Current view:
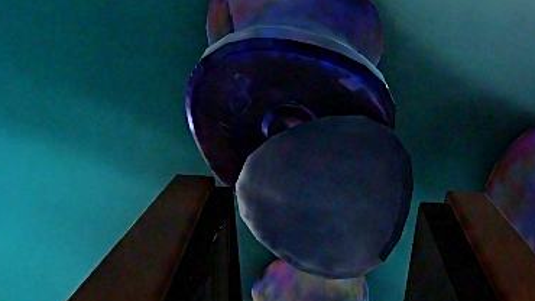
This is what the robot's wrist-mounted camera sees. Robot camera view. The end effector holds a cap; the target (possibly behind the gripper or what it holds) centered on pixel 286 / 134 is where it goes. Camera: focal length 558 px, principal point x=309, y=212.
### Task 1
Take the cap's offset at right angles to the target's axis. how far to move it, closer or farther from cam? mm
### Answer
closer, 6 mm
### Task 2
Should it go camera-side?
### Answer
Yes.
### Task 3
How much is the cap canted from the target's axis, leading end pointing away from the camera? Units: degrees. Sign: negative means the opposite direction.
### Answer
21
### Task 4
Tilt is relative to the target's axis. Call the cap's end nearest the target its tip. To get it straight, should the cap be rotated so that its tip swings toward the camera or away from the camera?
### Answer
Toward the camera
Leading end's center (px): x=328, y=197
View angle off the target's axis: 36 degrees
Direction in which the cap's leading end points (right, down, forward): [0.01, -0.38, 0.92]
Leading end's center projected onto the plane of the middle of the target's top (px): x=327, y=177
